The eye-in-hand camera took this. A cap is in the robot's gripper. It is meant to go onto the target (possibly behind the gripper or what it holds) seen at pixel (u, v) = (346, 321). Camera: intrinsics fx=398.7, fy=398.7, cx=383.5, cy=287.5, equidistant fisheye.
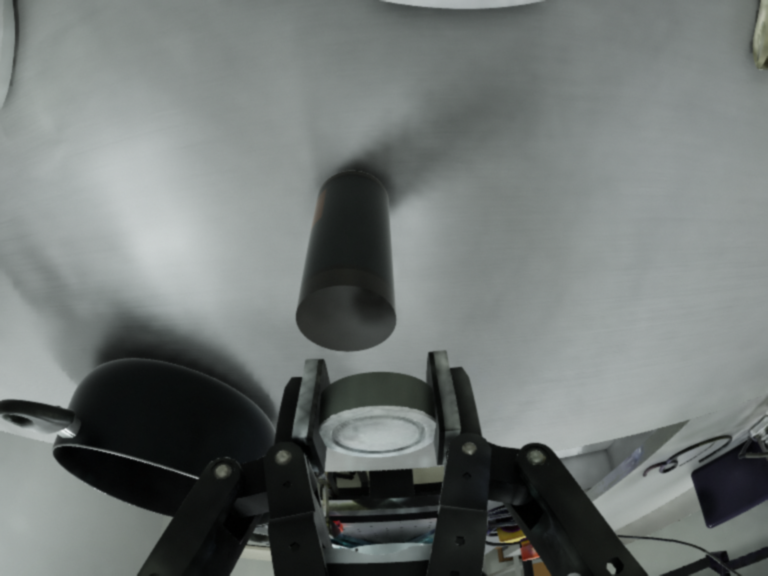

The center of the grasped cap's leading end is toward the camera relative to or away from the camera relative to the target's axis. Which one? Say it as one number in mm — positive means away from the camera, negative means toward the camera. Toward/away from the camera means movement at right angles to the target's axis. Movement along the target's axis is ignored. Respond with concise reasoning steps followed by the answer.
Leading end at (377, 402), target at (346, 321)
Gap along the axis ≈ 34.9 mm
Pushed straight on, it lands at (375, 326)
Its miss has a component of 4.0 px away from the camera
Scale that way ≈ 1.62 px/mm
Offset = 4.0 / 1.62 = 2.5 mm
Answer: 2.5
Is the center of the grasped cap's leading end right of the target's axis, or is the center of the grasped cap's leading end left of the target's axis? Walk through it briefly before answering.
Leading end at (377, 402), target at (346, 321)
Gap along the axis ≈ 34.9 mm
Pushed straight on, it lands at (375, 326)
Its miss has a component of 29.7 px right
Scale that way ≈ 2.51 px/mm
Offset = 29.7 / 2.51 = 11.8 mm
Answer: Right
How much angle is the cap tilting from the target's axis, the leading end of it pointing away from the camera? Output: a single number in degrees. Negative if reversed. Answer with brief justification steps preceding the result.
Leading end at (377, 402)
10 mm back along its center line: (378, 428)
If it were straight, that would be at (377, 428)
The difference has a component of 0.1 px away from the camera
At about 1.25 px/mm, that's 0.1 / 1.25 = 0.1 mm
Its back end leans asin(0.1 / 10) = 1° that way, so its leading end points toward the camera
Answer: -1
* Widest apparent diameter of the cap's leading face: 116 px
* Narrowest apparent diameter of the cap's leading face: 55 px
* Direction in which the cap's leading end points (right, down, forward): [-0.05, -0.71, 0.70]
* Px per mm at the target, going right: 2.5
